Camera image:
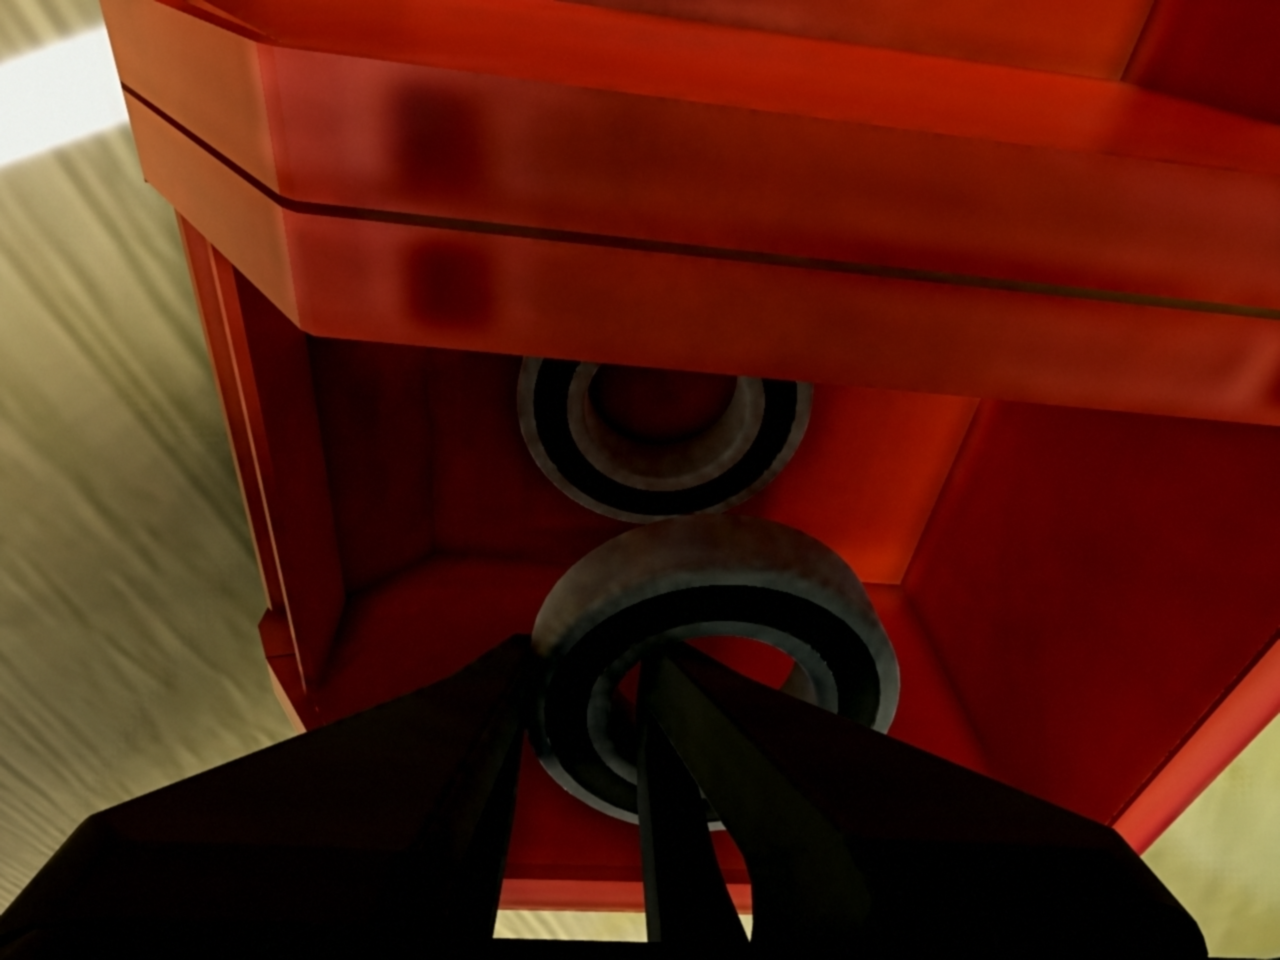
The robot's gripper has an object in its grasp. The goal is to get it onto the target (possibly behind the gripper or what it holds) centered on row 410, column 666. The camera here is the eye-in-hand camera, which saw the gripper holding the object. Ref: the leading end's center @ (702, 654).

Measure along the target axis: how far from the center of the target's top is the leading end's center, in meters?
0.0377 m
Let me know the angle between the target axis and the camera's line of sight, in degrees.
30
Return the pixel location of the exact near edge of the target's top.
(645, 264)
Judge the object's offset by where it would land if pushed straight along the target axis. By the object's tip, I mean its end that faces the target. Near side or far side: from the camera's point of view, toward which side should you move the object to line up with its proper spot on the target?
Near side
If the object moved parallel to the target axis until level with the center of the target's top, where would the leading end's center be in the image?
(682, 512)
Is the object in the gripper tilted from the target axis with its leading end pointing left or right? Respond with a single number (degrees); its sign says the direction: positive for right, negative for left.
-1
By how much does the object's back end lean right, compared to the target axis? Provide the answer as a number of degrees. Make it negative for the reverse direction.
1
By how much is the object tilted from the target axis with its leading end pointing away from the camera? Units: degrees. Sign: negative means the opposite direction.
5
